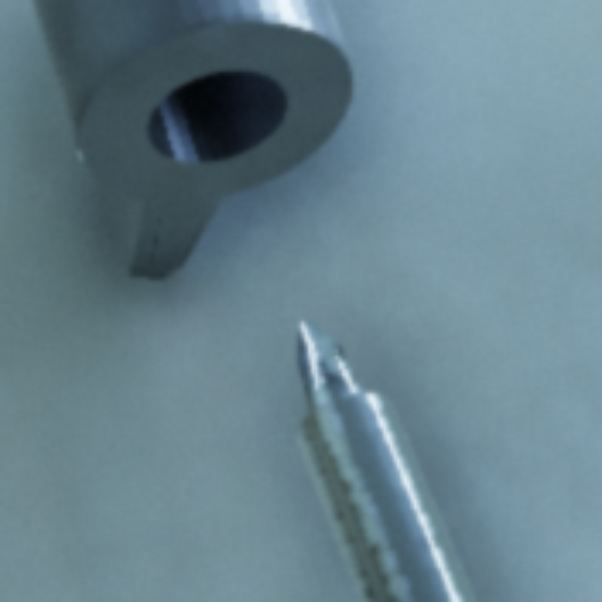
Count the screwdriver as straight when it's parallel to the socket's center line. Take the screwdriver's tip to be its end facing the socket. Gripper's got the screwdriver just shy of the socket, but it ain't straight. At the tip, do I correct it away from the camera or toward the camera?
Toward

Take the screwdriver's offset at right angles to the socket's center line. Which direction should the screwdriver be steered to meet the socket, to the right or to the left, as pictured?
It should be steered to the left.

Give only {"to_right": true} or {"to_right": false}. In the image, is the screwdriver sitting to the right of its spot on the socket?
{"to_right": true}

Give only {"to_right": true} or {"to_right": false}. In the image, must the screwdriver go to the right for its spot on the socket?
{"to_right": false}

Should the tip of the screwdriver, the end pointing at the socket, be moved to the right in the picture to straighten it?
Yes

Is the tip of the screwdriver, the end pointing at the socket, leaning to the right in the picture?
No

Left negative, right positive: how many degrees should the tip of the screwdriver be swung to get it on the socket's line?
3°
